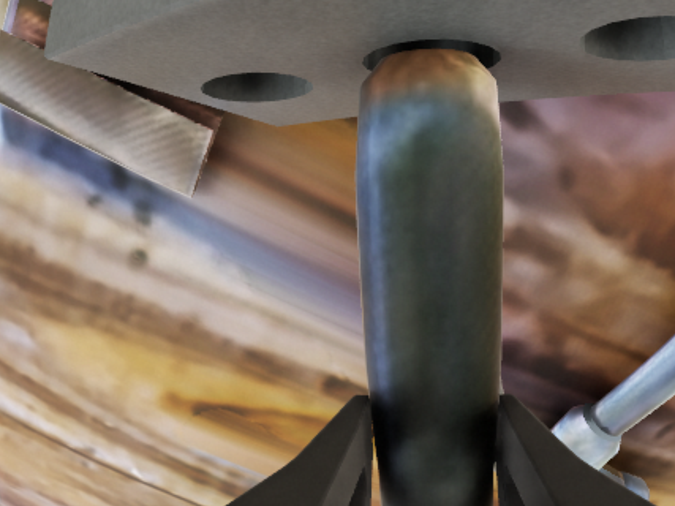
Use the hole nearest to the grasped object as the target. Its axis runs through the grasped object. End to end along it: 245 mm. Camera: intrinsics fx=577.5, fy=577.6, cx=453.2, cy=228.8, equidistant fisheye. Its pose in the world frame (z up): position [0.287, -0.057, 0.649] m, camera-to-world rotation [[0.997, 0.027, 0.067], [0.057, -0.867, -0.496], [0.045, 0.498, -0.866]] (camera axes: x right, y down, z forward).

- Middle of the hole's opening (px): (430, 60)
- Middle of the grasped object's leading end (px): (427, 60)
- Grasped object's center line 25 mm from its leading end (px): (428, 188)
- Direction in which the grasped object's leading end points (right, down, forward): [-0.02, -1.00, -0.02]
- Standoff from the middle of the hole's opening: 1 mm
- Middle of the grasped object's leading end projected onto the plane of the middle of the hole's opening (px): (427, 55)

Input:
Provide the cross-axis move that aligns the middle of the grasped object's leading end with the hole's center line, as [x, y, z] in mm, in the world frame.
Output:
[0.8, -1.6, -2.7]

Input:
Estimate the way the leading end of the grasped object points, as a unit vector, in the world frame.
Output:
[-0.05, 0.88, -0.48]

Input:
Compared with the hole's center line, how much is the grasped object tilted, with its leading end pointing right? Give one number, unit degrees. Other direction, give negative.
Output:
0

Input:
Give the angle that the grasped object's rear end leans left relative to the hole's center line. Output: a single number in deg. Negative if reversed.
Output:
0

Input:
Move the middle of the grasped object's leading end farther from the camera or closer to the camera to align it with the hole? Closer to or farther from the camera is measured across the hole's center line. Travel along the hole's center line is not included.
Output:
Farther

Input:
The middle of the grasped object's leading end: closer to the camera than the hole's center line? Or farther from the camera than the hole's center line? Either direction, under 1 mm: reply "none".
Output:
Closer

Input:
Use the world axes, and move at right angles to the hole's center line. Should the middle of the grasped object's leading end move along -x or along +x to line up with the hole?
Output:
+x

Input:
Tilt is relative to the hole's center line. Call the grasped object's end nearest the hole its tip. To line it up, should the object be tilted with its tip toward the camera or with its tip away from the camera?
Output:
Tilt it 3° with its tip away from the camera.

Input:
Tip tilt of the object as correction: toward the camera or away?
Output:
As correction, the tip should be tilted 3° away from the camera.
